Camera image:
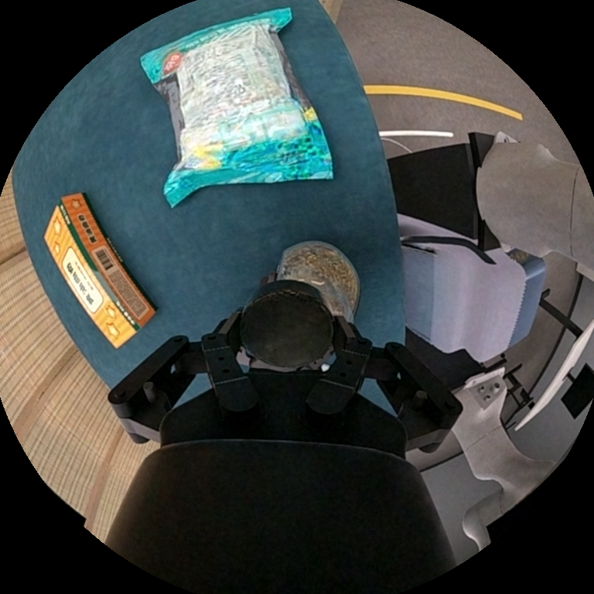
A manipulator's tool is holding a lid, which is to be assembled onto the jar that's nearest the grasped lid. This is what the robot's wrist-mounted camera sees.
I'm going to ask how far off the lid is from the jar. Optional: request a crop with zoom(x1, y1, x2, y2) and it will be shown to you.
zoom(180, 200, 380, 400)
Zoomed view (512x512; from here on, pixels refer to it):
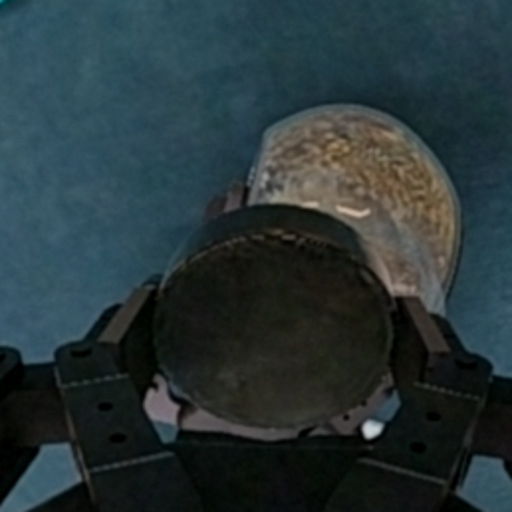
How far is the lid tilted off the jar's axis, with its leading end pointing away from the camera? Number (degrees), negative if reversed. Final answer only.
0
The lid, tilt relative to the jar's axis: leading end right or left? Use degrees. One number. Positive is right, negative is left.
1
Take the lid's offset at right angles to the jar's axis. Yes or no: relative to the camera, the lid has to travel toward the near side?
No
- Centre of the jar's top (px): (347, 324)
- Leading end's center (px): (276, 308)
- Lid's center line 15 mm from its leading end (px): (275, 340)
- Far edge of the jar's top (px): (349, 398)
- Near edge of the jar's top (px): (343, 234)
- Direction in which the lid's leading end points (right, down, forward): [-0.01, -0.47, 0.88]
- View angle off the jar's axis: 36°
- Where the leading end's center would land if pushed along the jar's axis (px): (277, 298)
